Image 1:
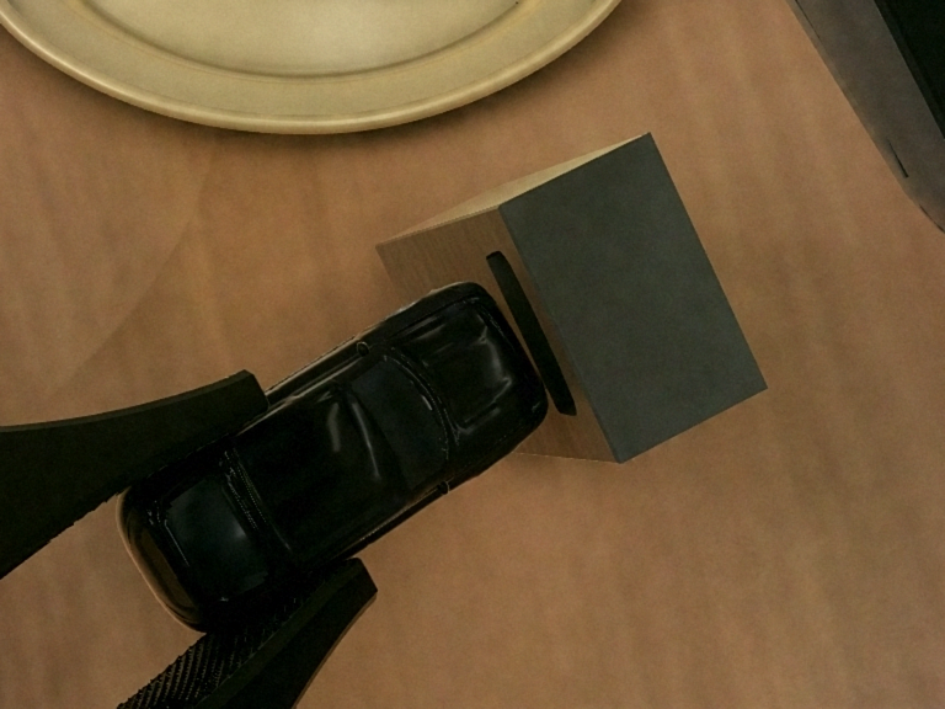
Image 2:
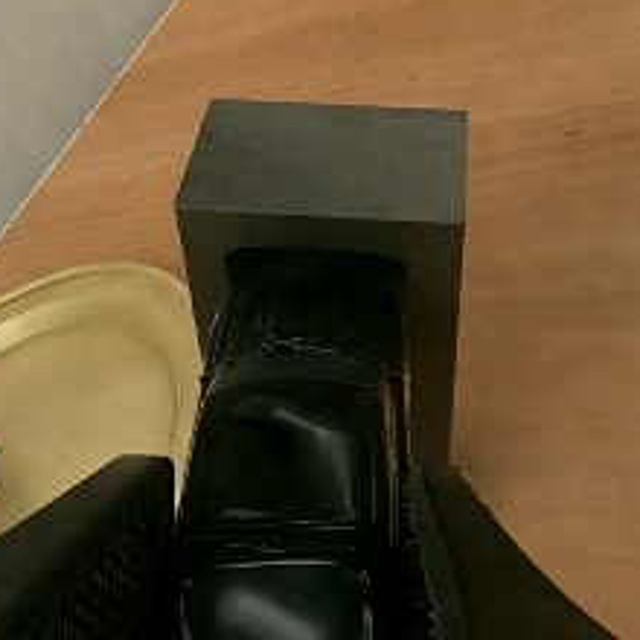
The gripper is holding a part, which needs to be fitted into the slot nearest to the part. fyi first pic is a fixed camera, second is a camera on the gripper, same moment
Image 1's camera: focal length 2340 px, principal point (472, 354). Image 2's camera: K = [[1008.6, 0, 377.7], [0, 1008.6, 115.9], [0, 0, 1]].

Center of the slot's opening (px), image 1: (532, 334)
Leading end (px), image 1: (517, 340)
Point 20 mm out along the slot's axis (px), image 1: (420, 389)
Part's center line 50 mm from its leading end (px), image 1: (248, 509)
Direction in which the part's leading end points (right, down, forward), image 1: [0.81, -0.51, 0.28]
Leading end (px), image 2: (312, 290)
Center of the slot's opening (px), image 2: (316, 278)
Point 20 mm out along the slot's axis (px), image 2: (297, 384)
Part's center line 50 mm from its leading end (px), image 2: (289, 601)
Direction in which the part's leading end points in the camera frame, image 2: [0.00, -0.56, 0.83]
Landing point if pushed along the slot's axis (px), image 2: (315, 276)
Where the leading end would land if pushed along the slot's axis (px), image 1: (532, 333)

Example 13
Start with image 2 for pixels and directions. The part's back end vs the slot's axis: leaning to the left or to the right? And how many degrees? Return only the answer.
Right, 4.2°

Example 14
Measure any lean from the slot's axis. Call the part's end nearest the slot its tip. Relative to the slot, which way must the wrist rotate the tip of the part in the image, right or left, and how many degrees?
Right, 4.2 degrees

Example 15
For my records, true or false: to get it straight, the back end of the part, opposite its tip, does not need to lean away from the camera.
False

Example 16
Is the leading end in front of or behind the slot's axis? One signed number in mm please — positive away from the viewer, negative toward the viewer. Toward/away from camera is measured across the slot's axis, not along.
0

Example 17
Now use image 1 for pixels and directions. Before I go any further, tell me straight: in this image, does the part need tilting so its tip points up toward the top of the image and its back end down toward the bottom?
No

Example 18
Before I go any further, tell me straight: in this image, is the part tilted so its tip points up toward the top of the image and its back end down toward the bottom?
Yes
